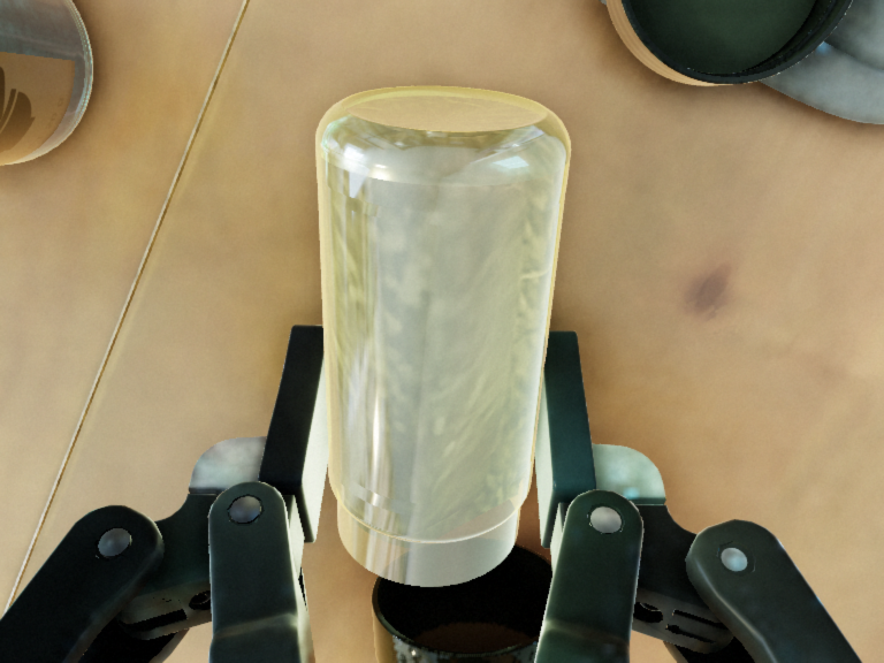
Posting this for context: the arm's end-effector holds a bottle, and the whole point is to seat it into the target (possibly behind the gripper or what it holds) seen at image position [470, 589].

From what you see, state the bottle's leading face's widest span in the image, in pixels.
180

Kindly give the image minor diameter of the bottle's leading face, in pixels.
124

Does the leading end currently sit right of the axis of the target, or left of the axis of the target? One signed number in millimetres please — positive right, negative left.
-8.9

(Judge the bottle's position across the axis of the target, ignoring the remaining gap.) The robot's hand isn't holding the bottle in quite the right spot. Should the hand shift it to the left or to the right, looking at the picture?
It should shift it to the right.

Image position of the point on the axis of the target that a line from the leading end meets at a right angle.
(469, 526)

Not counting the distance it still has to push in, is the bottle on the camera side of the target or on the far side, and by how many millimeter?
On the far side, 4.1 mm.

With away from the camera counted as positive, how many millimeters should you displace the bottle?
-4.1 mm

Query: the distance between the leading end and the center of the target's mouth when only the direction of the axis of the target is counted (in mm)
15.6

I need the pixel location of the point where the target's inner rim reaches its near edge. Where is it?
(475, 652)

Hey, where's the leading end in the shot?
(428, 517)

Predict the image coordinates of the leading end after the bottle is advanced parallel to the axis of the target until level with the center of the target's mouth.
(430, 579)

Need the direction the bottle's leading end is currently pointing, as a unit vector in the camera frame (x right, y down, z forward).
[-0.04, 0.88, 0.48]

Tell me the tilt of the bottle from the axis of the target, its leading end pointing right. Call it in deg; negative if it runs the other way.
-4

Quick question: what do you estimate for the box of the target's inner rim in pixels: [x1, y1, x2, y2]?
[376, 539, 565, 652]

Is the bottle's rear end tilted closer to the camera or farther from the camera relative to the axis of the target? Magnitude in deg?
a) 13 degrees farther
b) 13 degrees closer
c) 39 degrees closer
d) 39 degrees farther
b
